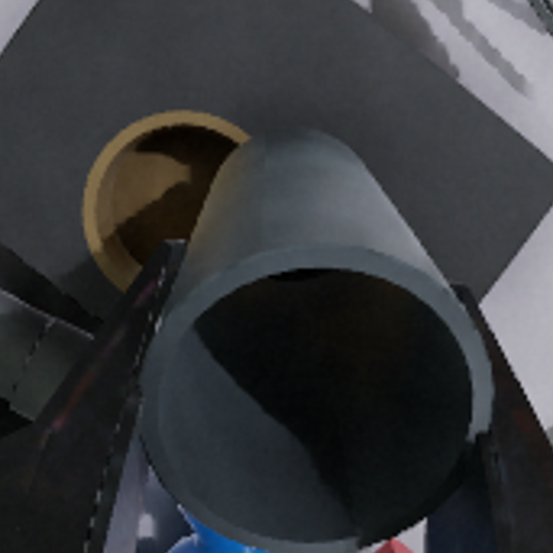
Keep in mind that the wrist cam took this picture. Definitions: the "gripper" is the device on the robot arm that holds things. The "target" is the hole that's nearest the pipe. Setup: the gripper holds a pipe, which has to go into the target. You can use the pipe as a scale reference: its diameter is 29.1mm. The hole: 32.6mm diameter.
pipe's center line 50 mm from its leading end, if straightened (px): (313, 265)
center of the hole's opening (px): (182, 213)

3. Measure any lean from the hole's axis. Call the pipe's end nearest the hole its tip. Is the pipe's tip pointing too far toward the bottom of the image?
No

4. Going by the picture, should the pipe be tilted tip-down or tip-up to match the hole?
tip-down
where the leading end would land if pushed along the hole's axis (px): (291, 206)

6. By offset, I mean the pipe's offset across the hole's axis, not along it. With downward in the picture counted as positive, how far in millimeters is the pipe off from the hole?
-1.4 mm

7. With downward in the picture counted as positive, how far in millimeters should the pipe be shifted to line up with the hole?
+1.4 mm
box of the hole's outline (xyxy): [95, 124, 272, 301]
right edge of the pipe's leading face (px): (377, 211)
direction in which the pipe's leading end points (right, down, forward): [0.03, -0.20, 0.98]
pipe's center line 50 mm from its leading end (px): (305, 316)
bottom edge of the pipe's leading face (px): (291, 291)
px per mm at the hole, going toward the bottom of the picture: 5.4
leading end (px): (292, 211)

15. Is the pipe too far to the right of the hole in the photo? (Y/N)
Y

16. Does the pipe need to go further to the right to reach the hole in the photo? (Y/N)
N
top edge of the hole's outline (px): (182, 123)
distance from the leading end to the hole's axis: 19.8 mm
